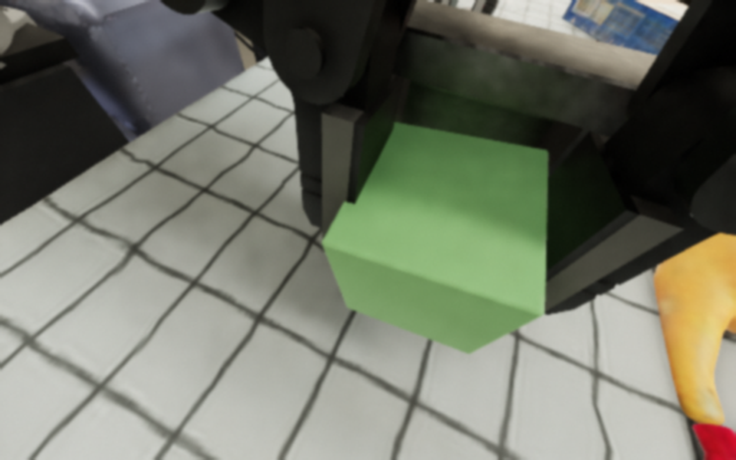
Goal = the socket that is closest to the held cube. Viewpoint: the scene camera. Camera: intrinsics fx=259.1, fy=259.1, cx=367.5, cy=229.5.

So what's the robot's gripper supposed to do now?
Tilt the held cube's back end 4° nearer to the camera, pivoting on its leading end. Twist it 7° clockwise, as seen from its back end. Shift the held cube 4 mm nearer to the camera. Then push it straight in.
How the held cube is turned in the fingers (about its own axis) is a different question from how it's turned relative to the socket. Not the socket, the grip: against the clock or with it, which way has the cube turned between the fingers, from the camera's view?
against
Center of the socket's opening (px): (452, 173)
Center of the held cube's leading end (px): (446, 190)
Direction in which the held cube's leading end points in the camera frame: [0.36, -0.79, 0.50]
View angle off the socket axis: 39°
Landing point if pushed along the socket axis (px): (447, 183)
